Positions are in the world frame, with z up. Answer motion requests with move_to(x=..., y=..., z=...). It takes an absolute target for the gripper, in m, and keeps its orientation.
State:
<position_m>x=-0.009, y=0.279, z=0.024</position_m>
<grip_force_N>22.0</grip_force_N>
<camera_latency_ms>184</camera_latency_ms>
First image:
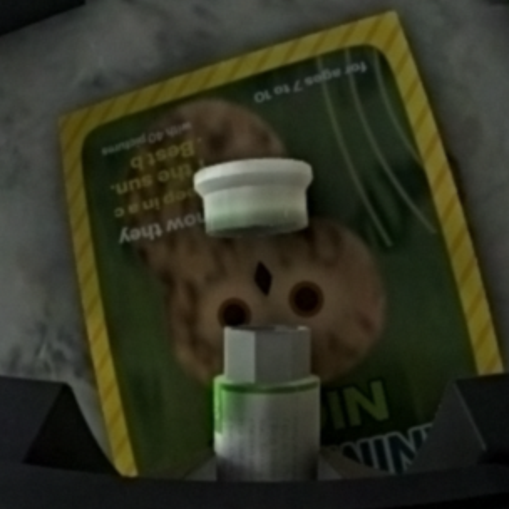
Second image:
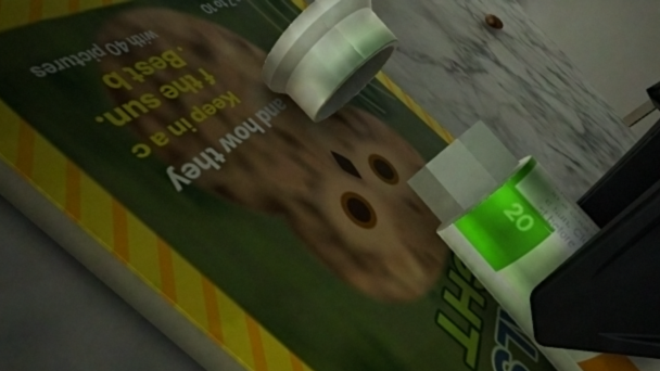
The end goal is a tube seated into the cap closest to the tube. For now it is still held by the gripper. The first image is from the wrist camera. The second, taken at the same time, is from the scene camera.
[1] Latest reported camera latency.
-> 184 ms

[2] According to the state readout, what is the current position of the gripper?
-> x=-0.009, y=0.279, z=0.024
